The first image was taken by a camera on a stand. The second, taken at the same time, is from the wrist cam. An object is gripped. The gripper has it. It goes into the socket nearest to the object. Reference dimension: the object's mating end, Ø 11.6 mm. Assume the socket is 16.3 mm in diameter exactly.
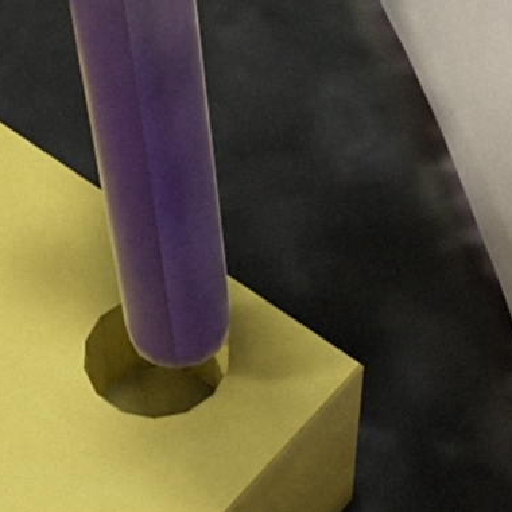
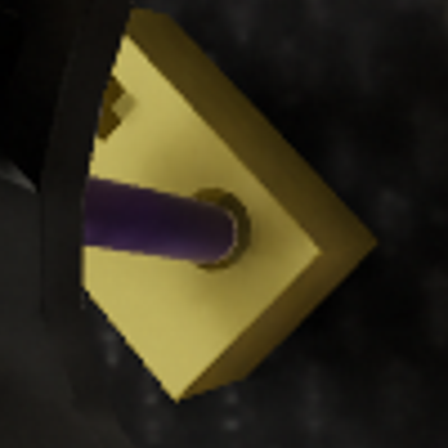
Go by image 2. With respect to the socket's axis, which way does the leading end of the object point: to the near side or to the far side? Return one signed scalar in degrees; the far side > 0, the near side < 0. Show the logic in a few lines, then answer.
If it were straight, the object would be seen about 27° from end-on
It's seen about 30° from end-on
Its tail end leans 30 - 27 = 3° to the far side, so its leading end points to the near side
Answer: -3
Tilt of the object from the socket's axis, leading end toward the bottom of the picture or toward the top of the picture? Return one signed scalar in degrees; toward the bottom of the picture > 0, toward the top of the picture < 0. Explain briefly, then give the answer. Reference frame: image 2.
Leading end at x=216, y=234
30 mm back along its center line: x=129, y=219
If it were straight, that would be at x=136, y=242
The difference has a component of 23.6 px toward the top of the picture
At about 5.94 px/mm, that's 23.6 / 5.94 = 4.0 mm
Its tail end leans asin(4.0 / 30) = 8° that way, so its leading end points toward the bottom of the picture
Answer: 8
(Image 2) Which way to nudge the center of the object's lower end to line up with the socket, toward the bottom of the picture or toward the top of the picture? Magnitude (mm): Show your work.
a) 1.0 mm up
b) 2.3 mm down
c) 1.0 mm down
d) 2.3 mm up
Leading end at x=216, y=234, socket at x=212, y=229
Gap along the axis ≈ 3.9 mm
Pushed straight in, it lands at x=225, y=233
Its miss has a component of 5.4 px toward the bottom of the picture
Scale that way ≈ 5.22 px/mm
Offset = 5.4 / 5.22 = 1.0 mm
Answer: a
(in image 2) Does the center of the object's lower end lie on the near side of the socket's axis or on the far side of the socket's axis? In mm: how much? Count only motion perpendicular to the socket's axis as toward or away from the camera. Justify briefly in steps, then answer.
Image 2: leading end at x=216, y=234, socket at x=212, y=229
Image 1: leading end at x=180, y=339, socket at x=156, y=354
Let g be the gap along the axis, d the offset away from image 2's camera, and s the offset downward in image 2
s ≈ 1.0 mm
In image 2 it looks -0.6 mm out along the axis: 0.45 g + 0.89 d = -0.6
In image 1 it looks 1.5 mm out along the axis: 0.53 g - 0.12 d - 0.84 s = 1.5
Solving: g = 3.8 mm, d = -2.6 mm
Answer: Near side, 2.6 mm
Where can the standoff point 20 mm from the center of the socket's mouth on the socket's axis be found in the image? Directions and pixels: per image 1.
x=149, y=252
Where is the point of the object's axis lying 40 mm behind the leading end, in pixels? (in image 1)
x=145, y=71
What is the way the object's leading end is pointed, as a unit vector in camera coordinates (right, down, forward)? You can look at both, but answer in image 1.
[0.09, 0.60, 0.79]
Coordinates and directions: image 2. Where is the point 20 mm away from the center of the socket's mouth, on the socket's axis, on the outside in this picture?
x=162, y=234
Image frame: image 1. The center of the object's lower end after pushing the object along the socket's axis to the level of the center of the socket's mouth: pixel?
x=181, y=358
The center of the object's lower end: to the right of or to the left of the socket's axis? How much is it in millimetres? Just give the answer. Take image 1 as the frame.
Right, 2.8 mm
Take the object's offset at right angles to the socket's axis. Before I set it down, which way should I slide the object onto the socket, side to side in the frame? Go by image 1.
Left
